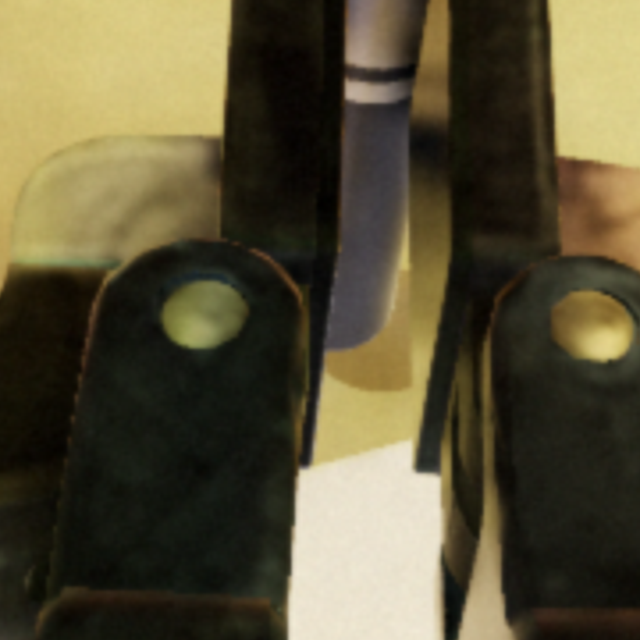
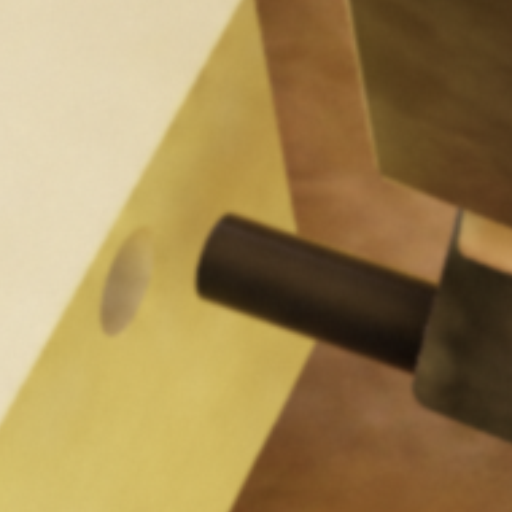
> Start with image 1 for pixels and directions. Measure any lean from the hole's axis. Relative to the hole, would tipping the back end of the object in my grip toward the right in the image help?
Yes
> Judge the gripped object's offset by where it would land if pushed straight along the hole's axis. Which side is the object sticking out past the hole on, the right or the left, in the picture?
left
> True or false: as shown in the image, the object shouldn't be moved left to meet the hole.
True
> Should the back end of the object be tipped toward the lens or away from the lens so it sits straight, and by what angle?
Toward the lens, 2°
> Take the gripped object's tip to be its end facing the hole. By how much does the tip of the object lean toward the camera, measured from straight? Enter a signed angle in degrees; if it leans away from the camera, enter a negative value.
2°
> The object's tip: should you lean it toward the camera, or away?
away
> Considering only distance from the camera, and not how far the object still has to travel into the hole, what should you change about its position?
Move it farther from the camera
